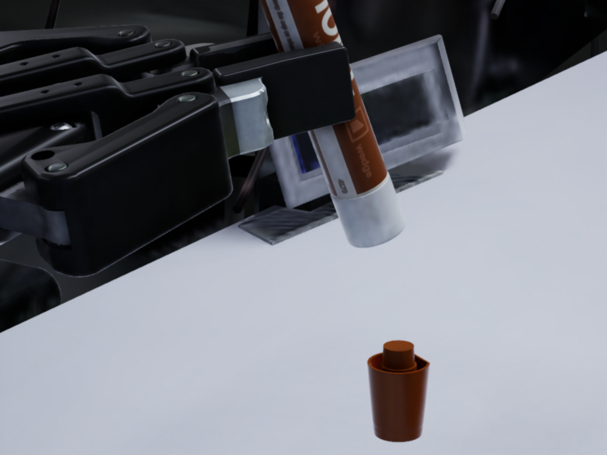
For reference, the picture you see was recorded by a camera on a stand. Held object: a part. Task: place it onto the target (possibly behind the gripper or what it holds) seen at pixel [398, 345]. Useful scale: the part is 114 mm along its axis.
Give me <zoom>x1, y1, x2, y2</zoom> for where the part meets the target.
<zoom>180, 120, 500, 440</zoom>
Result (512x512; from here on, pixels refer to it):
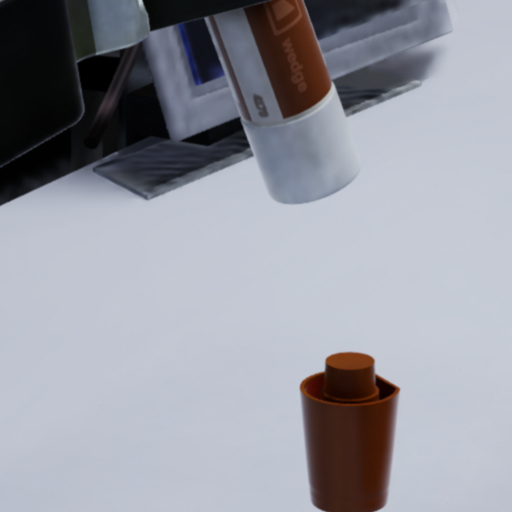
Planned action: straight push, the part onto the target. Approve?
No. Swing the part's top 18 deg right and 11 deg farther from the camera, pivoting on its bottom. Shift the part 6.5 mm right and 6.3 mm farther from the camera. Then slide it straight on.
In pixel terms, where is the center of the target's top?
[349, 360]
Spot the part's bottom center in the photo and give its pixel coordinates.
[314, 178]
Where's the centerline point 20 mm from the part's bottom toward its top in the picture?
[280, 83]
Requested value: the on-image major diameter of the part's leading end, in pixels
99
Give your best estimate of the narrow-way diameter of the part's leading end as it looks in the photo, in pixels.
45
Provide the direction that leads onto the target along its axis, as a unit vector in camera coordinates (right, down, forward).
[0.01, 0.95, 0.30]
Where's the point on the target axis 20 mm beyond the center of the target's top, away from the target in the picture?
[350, 258]
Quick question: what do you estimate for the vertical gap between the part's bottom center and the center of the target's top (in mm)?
37.6
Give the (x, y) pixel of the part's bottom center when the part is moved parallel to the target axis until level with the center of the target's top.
[314, 372]
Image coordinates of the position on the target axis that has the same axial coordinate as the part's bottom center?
[351, 167]
